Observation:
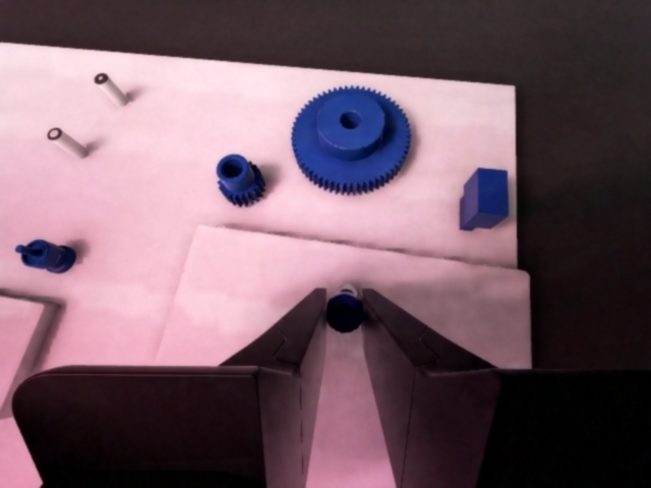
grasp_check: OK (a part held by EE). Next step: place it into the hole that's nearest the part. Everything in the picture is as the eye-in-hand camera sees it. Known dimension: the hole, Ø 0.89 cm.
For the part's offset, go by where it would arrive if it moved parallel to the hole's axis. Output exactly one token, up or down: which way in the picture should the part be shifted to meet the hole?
up
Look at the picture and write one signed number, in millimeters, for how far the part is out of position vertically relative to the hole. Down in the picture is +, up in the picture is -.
+3 mm
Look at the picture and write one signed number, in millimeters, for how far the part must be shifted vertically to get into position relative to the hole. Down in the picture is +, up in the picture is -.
-3 mm
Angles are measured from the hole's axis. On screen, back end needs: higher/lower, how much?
Higher, 14.9°
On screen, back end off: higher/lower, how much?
Lower, 14.9°
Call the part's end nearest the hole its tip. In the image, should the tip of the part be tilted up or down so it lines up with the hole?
down
